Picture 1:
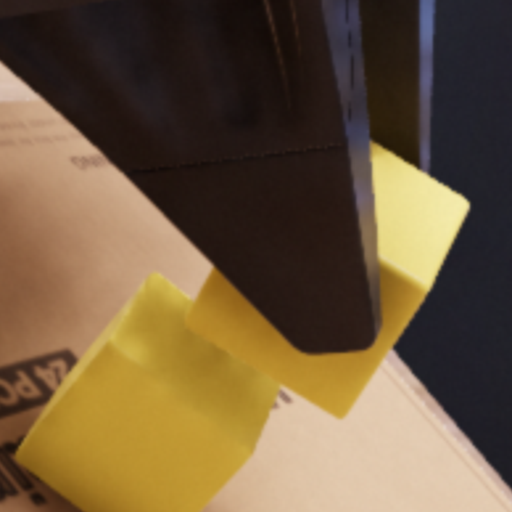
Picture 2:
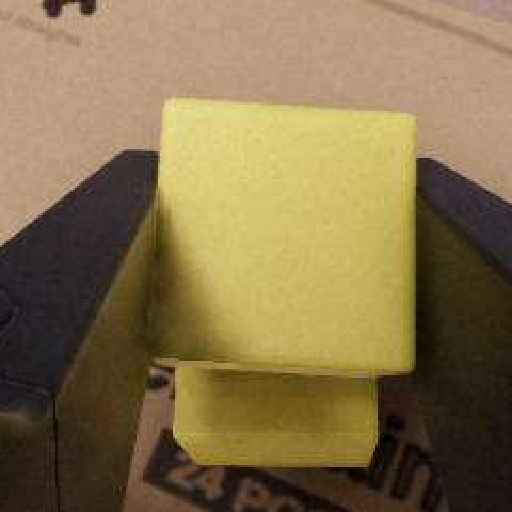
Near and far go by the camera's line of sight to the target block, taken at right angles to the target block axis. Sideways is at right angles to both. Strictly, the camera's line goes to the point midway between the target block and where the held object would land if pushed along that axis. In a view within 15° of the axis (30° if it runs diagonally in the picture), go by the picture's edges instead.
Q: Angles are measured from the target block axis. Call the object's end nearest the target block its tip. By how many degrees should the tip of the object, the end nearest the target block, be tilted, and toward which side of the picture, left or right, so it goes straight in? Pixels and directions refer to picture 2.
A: 8° to the right

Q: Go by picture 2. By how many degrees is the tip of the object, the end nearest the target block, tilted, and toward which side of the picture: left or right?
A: 8° to the left

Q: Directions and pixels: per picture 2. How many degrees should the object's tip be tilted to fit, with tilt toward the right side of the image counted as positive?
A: 8°

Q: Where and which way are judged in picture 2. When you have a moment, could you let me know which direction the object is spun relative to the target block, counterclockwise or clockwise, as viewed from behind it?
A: Clockwise

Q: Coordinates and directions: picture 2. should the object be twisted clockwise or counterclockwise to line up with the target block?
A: counterclockwise

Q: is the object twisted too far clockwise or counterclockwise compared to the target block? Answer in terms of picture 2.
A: clockwise

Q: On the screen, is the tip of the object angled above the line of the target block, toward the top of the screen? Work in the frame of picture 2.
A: Yes

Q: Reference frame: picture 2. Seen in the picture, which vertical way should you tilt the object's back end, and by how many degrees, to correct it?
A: Up, 10°

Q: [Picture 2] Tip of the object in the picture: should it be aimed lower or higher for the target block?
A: lower

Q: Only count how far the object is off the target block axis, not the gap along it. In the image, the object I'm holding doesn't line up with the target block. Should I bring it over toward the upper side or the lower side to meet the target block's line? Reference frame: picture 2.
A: lower
